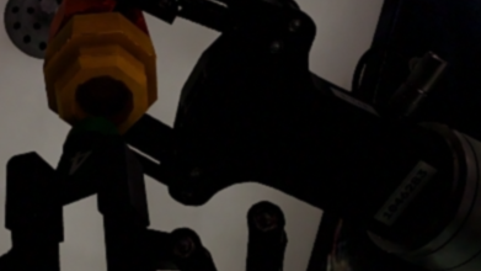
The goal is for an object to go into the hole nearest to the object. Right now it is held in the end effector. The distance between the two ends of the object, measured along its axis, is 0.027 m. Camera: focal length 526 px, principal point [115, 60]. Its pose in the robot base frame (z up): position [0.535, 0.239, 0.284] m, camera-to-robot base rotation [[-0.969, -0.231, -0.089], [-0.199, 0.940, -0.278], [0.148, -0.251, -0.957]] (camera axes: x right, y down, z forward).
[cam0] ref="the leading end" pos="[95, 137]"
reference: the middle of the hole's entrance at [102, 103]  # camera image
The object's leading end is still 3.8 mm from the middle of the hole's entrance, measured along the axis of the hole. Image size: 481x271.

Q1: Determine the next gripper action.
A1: Tilt the object's rear end 9° right and 7° to the far side, pivoting on its leading end. Shift the object 2 mm right and 10 mm to the near side. Then push it straight in.

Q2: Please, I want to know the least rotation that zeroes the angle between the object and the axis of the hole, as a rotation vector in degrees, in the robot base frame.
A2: [-4, -8, 6]

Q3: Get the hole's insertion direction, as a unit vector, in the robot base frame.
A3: [0.06, -0.65, -0.76]

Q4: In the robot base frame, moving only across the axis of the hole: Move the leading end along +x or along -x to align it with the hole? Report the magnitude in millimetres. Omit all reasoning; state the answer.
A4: 0 mm
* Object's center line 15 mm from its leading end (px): [88, 162]
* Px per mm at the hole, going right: 3.3
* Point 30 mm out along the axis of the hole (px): [104, 164]
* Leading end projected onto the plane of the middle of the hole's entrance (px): [95, 130]
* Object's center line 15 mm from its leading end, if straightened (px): [96, 168]
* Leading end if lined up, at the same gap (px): [102, 109]
